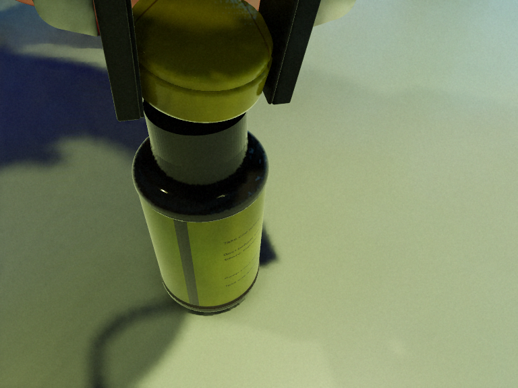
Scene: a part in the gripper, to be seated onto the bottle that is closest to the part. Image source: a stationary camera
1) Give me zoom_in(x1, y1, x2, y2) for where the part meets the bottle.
zoom_in(100, 0, 330, 230)
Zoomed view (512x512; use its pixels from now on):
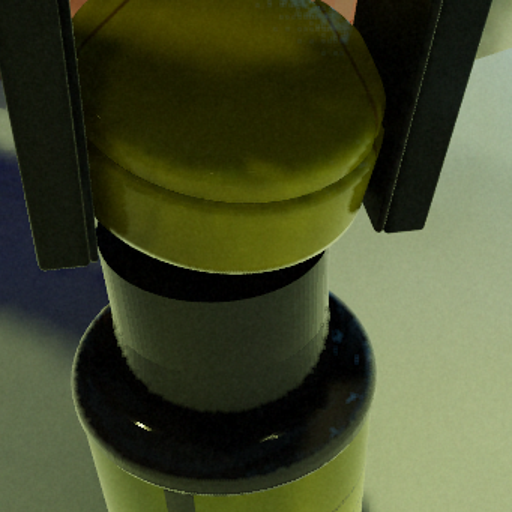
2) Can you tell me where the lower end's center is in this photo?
[221, 160]
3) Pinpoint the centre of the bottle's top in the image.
[214, 224]
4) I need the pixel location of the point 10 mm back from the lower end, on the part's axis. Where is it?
[226, 100]
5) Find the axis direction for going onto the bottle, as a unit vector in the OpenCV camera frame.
[-0.04, 0.65, 0.76]
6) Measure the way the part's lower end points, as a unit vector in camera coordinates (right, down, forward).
[-0.19, 0.50, 0.85]
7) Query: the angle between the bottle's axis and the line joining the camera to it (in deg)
54
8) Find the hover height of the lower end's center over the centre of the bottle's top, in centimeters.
0.83
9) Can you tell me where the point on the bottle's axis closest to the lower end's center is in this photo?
[209, 173]
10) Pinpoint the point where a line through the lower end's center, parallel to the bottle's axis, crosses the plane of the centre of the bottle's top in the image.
[226, 211]
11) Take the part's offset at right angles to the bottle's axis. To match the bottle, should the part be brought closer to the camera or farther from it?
Closer
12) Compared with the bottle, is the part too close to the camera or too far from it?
Too far
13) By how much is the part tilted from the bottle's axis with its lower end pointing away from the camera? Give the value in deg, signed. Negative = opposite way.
11
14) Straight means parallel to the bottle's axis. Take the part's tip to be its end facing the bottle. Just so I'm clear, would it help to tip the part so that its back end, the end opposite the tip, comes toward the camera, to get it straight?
No
